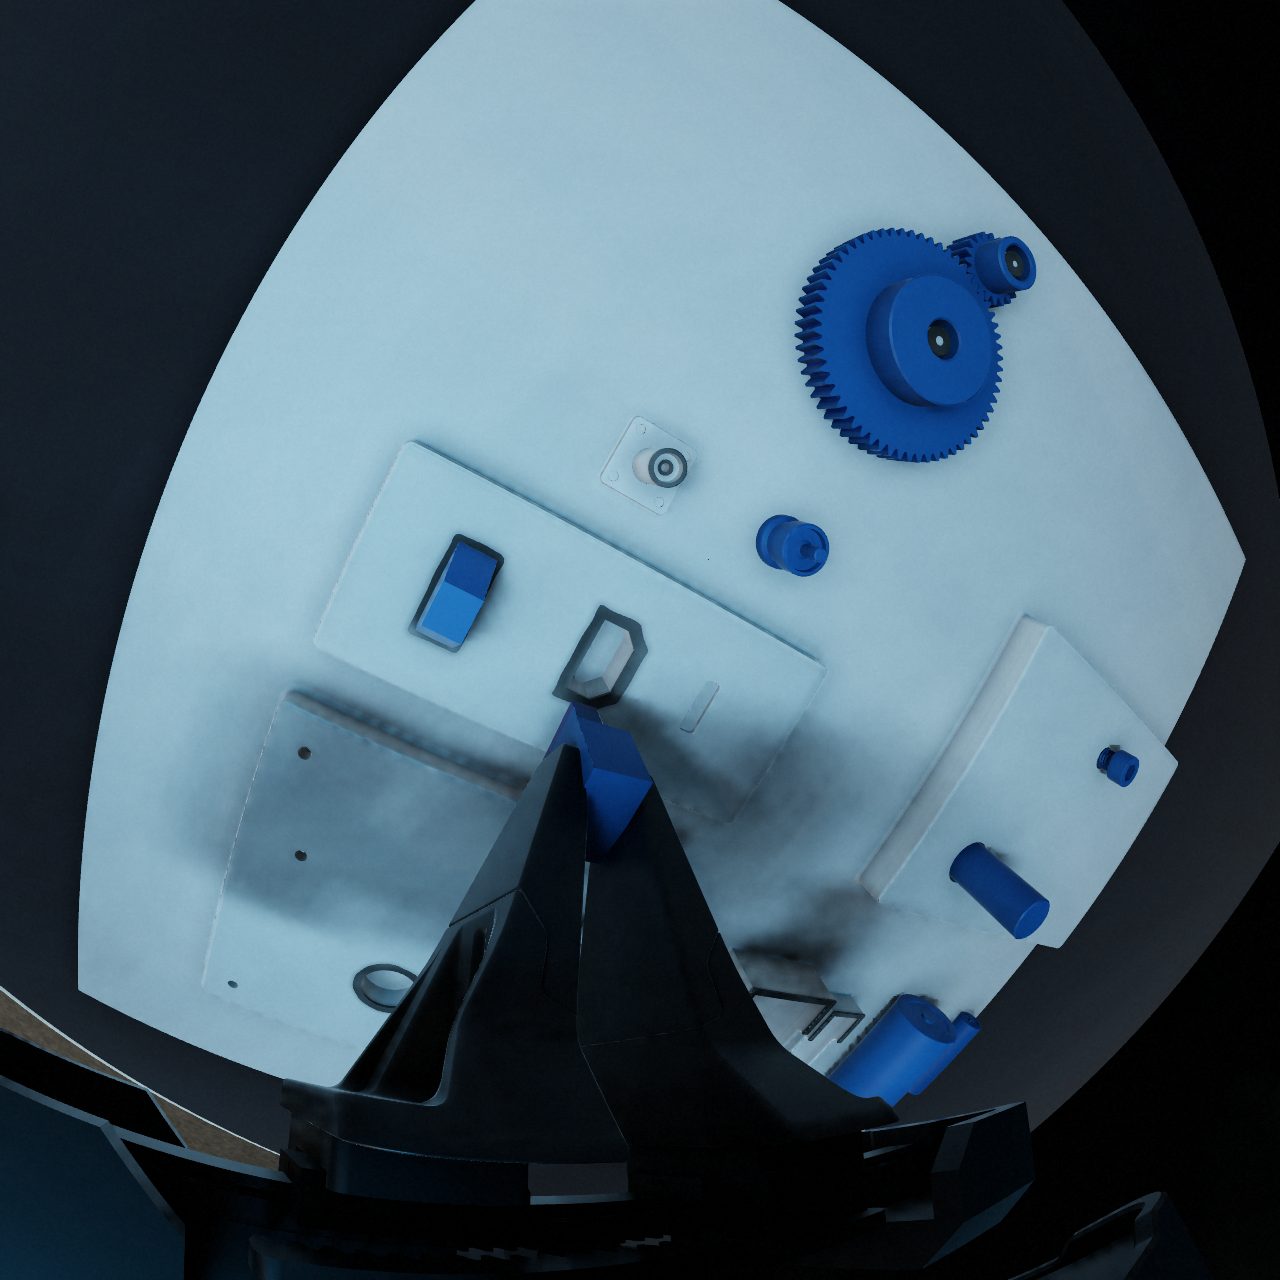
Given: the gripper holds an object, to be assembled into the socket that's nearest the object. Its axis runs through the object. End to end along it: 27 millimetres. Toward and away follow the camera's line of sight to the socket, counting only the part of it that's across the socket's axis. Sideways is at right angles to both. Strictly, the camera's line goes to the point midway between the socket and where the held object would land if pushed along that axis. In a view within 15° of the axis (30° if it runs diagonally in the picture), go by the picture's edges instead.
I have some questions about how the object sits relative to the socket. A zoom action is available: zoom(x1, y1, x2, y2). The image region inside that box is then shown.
zoom(450, 630, 750, 930)
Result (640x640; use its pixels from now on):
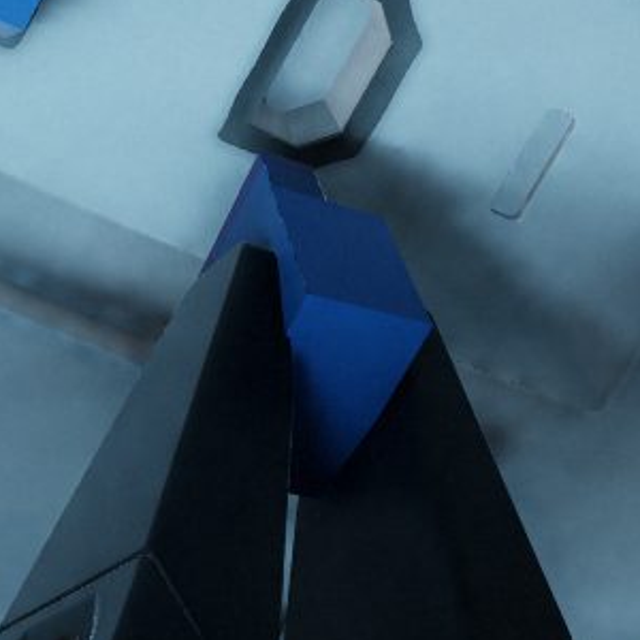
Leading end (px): x=261, y=228
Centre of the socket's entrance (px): x=329, y=72
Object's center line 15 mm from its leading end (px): x=290, y=320
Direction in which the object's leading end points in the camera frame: [-0.26, -0.43, 0.86]
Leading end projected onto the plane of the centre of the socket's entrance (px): x=243, y=174
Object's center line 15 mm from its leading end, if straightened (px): x=285, y=298
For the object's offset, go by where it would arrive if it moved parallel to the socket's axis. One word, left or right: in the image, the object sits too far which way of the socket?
left
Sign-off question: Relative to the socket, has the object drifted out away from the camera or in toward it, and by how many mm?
Out away from the camera, 6.9 mm
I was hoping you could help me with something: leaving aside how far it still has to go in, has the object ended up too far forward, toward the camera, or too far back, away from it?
back
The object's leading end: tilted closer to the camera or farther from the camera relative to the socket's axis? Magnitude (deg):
9° closer
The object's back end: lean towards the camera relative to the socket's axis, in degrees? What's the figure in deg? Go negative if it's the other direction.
-9
